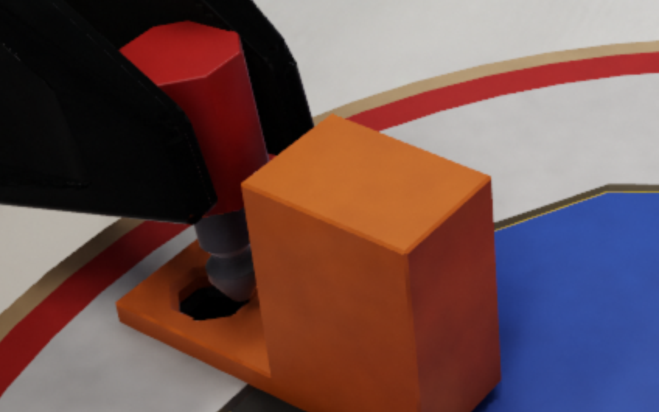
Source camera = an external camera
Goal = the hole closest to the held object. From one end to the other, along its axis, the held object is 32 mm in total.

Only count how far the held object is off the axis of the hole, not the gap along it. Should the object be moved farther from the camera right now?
Yes
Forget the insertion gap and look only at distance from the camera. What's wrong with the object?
Too close to the camera.
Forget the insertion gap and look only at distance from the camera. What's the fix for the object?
Move it away from the camera.
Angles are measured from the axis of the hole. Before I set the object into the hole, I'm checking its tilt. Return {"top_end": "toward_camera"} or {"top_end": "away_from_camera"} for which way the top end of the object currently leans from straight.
{"top_end": "away_from_camera"}
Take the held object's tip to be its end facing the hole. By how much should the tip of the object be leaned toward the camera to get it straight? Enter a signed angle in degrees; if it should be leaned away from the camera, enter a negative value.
-4°
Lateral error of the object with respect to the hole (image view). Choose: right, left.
Right
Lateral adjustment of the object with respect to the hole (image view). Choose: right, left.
Left
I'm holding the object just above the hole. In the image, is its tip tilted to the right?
Yes
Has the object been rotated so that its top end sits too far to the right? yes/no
no
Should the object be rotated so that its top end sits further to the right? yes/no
yes
